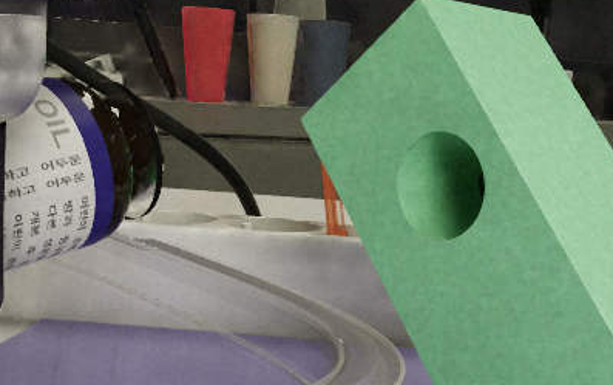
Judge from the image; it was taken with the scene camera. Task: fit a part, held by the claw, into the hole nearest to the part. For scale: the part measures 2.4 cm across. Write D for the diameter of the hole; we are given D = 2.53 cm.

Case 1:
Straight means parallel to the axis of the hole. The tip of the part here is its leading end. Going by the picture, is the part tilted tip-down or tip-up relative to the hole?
tip-up
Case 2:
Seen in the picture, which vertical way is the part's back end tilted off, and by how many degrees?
Down, 11.3°
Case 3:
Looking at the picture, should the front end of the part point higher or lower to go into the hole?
lower
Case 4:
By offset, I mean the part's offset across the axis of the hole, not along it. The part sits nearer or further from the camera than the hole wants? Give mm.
Nearer, 12.5 mm.
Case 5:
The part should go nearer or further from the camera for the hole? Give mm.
Further, 12.5 mm.
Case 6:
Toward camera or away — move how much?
12.5 mm away from the camera.
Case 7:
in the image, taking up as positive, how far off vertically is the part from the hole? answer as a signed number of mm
+8.5 mm
